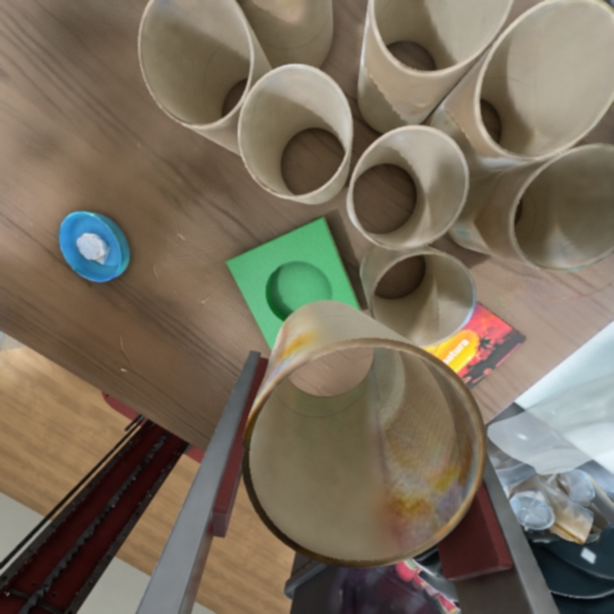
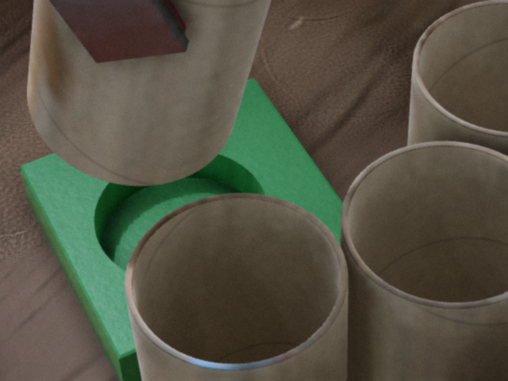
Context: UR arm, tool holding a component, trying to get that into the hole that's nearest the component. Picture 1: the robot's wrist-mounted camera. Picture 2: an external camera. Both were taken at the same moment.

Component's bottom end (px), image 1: [326, 351]
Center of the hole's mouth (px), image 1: [298, 294]
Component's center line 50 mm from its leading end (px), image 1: [338, 384]
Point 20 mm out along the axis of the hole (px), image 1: [294, 301]
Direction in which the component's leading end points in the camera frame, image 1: [-0.03, -0.12, 0.99]
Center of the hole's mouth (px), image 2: [181, 213]
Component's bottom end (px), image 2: [133, 97]
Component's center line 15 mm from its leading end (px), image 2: [138, 66]
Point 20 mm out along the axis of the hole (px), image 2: [176, 176]
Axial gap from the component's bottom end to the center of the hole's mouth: 91.6 mm
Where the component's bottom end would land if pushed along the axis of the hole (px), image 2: [161, 285]
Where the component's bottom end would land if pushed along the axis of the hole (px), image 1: [332, 303]

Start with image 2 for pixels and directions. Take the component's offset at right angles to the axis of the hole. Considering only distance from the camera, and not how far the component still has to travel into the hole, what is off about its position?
It is too close to the camera

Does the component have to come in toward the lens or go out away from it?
out

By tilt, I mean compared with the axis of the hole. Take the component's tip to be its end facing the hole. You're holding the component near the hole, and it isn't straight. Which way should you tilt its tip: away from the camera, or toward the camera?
toward

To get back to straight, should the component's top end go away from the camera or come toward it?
Away

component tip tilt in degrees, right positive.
-11
